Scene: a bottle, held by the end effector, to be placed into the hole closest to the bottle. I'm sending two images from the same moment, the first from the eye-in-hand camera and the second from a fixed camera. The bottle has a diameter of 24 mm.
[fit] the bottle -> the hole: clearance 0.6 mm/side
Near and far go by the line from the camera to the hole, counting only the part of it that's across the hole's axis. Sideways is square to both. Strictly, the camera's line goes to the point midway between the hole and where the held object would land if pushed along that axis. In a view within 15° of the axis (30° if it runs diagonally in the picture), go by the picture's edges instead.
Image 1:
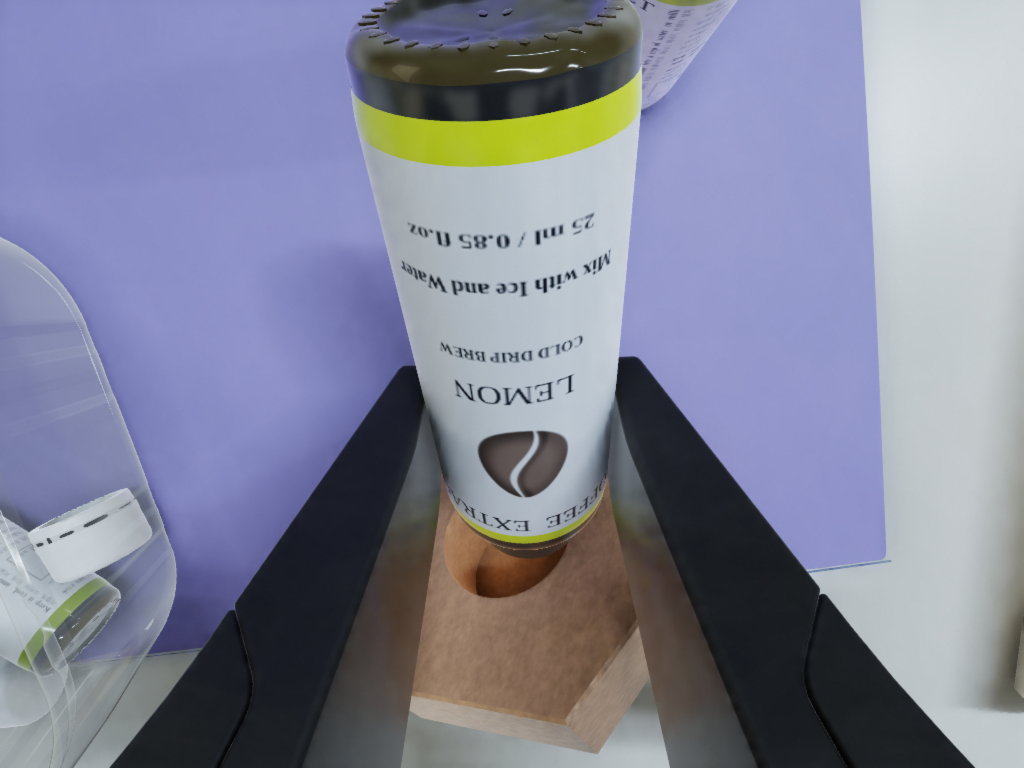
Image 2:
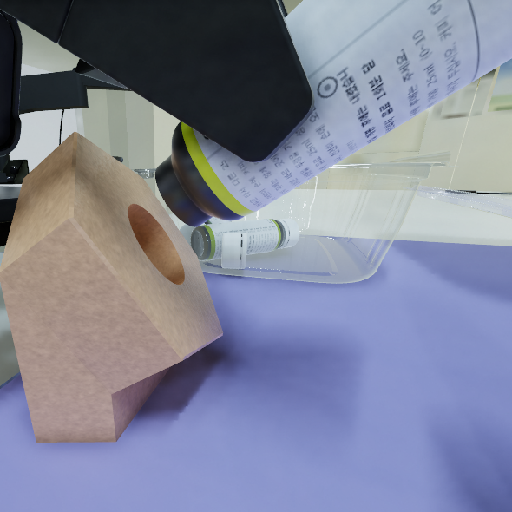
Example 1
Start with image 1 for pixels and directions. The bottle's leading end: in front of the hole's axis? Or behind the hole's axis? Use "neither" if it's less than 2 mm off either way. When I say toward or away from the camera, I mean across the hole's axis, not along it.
in front
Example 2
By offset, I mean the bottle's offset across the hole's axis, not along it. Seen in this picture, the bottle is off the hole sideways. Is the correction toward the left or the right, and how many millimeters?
Toward the left, 5.1 mm
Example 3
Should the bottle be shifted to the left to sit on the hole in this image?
Yes
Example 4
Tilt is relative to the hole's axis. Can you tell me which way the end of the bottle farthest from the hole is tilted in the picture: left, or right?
Right
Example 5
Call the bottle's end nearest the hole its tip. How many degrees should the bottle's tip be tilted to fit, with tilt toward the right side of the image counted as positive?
14°
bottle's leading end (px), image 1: (529, 512)
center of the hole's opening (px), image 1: (505, 531)
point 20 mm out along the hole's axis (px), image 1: (464, 472)
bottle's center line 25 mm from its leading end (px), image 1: (521, 407)
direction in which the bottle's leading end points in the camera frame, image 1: [0.06, 0.70, 0.71]
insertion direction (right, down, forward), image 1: [0.33, 0.65, 0.68]
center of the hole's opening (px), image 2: (158, 243)
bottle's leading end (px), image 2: (180, 195)
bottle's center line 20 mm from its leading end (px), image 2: (258, 136)
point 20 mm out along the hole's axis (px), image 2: (222, 201)
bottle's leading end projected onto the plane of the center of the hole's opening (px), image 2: (135, 227)
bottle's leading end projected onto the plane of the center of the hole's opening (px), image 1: (552, 550)
